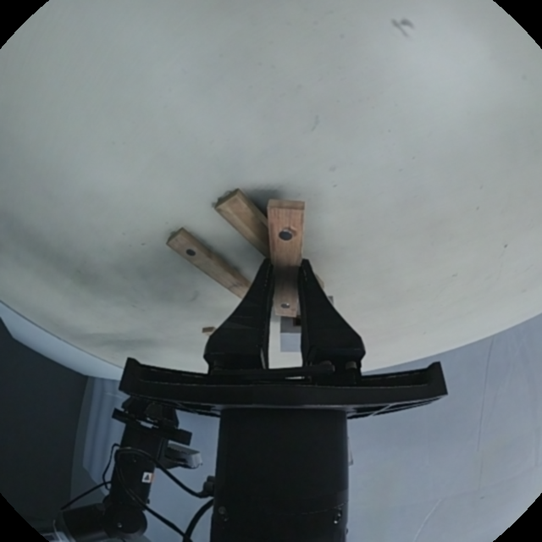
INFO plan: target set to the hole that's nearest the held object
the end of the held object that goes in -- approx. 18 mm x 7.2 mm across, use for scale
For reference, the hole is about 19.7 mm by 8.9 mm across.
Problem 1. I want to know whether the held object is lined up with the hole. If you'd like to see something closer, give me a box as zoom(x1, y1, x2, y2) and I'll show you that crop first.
zoom(250, 240, 350, 340)
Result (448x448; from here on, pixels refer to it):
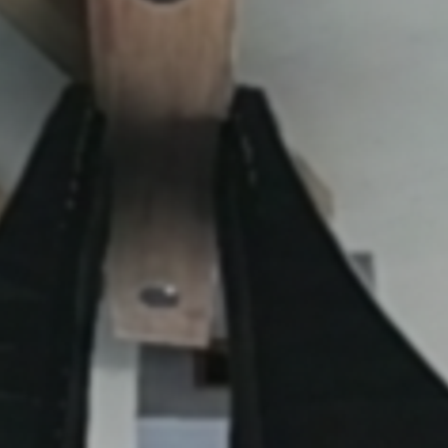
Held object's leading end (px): (161, 325)
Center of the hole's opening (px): (256, 363)
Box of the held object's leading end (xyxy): [110, 303, 211, 348]
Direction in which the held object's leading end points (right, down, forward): [0.05, 0.61, 0.79]
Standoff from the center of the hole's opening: 7 mm
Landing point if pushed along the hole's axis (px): (161, 342)
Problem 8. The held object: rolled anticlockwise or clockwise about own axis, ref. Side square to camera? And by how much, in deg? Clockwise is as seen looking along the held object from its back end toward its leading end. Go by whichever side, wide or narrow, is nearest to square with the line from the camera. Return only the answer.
Clockwise, 7 deg
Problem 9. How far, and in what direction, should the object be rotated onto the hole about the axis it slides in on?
7 degrees counterclockwise
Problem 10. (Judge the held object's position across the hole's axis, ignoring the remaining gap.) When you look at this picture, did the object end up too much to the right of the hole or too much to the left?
left
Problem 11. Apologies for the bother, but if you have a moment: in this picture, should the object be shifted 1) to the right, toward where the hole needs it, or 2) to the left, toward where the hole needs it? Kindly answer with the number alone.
1
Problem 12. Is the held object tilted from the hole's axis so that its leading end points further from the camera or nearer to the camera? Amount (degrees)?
0 deg
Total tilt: 0 deg
